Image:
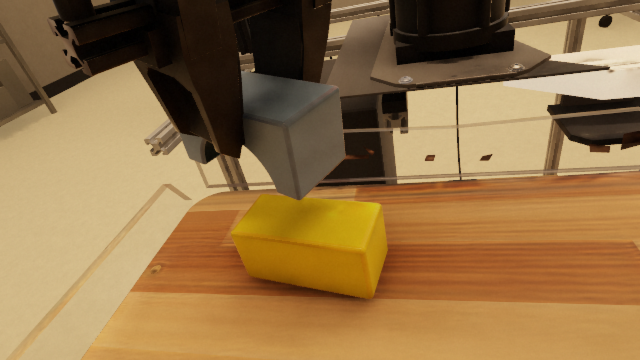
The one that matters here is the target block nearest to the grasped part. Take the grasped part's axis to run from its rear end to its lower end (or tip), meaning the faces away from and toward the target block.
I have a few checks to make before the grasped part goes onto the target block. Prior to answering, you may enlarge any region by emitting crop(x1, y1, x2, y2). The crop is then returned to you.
crop(150, 20, 450, 320)
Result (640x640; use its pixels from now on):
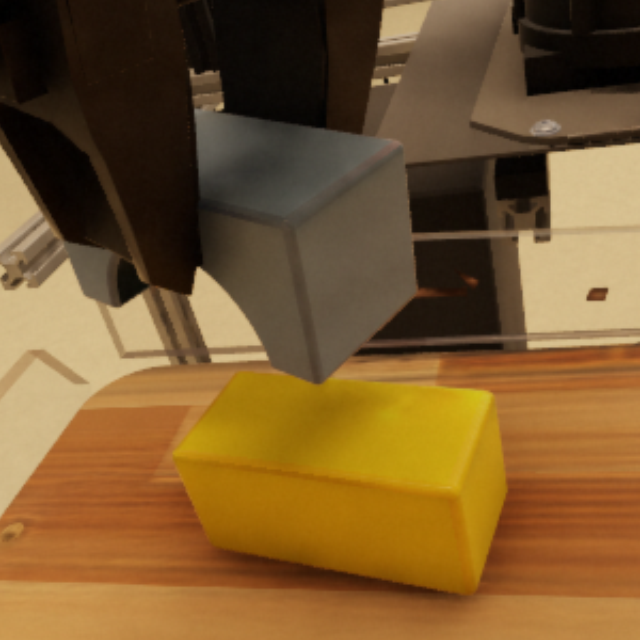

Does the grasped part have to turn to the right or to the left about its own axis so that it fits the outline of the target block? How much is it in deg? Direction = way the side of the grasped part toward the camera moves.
Right, 14 deg

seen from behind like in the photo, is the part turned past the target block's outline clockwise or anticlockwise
clockwise

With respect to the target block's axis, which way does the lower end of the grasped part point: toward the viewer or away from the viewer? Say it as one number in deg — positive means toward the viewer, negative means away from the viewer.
-4

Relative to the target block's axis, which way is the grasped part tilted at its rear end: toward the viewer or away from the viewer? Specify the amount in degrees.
Toward, 4 deg

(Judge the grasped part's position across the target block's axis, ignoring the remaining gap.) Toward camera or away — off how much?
9.1 mm away from the camera.

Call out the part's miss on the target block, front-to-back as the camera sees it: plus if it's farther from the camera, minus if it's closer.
+9.1 mm
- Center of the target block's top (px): (329, 420)
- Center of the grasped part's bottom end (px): (243, 297)
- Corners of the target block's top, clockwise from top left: (235, 367), (496, 387), (455, 493), (165, 453)
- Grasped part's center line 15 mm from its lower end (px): (225, 226)
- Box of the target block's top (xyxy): [165, 367, 496, 493]
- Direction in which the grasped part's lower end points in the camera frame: [0.12, 0.80, 0.59]
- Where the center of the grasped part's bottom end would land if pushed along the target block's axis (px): (280, 408)
